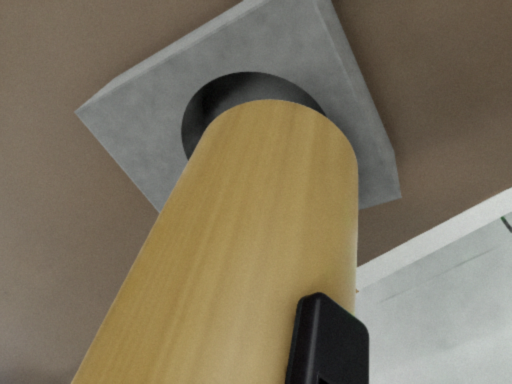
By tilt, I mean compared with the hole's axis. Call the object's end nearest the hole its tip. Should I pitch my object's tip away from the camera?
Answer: Yes.
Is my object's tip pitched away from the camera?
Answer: No.
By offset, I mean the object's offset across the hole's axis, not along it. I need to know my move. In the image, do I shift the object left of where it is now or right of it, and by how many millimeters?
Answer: Left of it, 14 mm
